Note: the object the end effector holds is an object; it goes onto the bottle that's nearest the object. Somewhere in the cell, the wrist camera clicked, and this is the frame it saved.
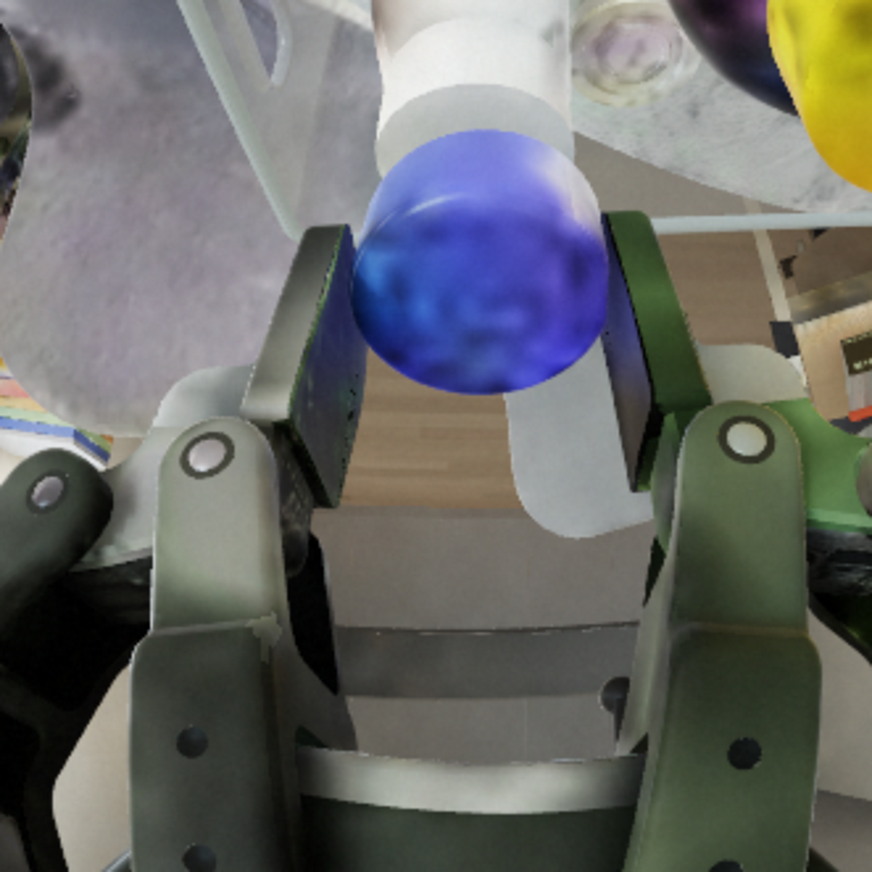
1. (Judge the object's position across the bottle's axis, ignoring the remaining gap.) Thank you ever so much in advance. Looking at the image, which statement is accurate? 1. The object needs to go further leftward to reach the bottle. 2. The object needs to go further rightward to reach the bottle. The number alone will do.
1

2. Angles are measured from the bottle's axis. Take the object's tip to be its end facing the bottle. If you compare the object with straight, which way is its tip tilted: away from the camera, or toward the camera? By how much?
Away from the camera, 18 degrees

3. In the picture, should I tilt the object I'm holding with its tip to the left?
Yes
